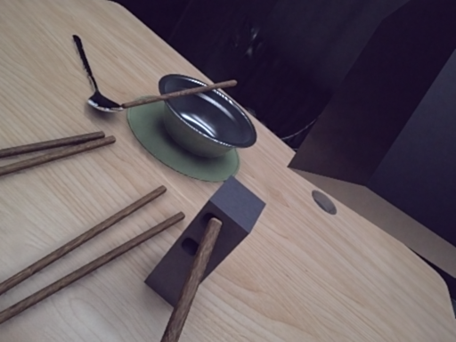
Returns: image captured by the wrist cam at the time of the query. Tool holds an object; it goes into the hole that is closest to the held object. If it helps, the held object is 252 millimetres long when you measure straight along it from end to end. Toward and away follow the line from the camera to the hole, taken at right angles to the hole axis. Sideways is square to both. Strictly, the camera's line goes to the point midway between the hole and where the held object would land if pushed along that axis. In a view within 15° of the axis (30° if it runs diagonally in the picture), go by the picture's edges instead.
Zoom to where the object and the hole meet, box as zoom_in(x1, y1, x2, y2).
zoom_in(160, 160, 260, 260)
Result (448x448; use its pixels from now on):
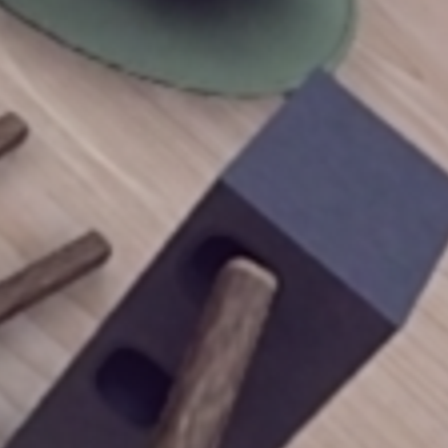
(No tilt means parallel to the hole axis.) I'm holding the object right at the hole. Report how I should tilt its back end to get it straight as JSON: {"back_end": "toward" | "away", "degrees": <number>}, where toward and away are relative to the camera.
{"back_end": "toward", "degrees": 7}
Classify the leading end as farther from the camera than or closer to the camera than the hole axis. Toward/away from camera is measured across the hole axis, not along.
closer
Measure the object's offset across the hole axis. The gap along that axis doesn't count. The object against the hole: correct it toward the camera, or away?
away
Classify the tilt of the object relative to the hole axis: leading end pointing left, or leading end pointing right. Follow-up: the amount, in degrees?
12° left
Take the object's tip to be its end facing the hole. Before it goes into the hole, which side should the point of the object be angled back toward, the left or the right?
It should be angled back toward the right.
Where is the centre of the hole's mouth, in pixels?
[227, 278]
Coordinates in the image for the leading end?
[247, 279]
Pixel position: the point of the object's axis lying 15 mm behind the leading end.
[214, 363]
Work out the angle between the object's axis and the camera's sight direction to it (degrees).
47
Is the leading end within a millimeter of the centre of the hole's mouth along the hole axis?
no
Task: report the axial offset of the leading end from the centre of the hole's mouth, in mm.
5.8
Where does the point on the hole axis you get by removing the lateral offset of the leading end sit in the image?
[210, 300]
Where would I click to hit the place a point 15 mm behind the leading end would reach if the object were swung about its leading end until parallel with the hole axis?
[200, 341]
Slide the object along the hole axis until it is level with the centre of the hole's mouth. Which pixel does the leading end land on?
[264, 258]
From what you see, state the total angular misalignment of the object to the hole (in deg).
14
